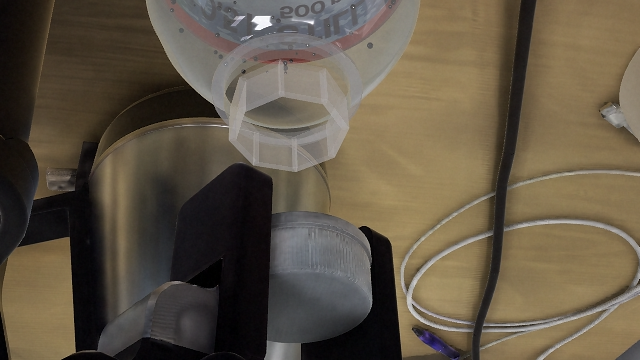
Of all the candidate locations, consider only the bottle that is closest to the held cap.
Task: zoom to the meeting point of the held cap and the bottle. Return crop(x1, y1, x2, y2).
crop(130, 10, 480, 360)
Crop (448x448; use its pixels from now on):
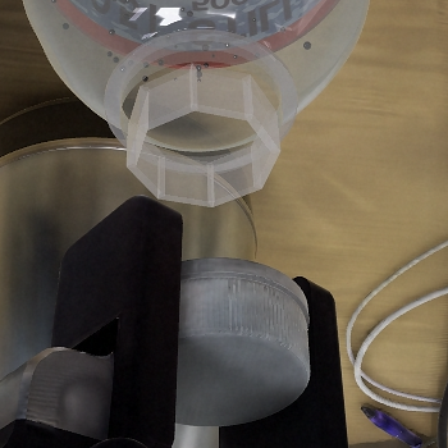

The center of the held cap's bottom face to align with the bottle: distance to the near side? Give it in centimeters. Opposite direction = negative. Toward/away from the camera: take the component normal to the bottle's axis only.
1.40

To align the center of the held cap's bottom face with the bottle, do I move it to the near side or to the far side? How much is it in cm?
near side, 1.40 cm

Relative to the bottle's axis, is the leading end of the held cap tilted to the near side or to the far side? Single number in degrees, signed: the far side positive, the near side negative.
1
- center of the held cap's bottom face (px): (212, 313)
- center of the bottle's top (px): (203, 159)
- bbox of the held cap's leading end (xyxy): [116, 256, 307, 362]
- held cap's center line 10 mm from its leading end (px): (214, 372)
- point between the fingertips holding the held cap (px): (203, 267)
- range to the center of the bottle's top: 13.8 cm
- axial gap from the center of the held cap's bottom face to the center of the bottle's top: 1.87 cm
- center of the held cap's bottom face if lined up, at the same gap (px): (206, 259)
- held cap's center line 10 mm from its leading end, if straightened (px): (214, 372)
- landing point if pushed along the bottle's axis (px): (208, 216)
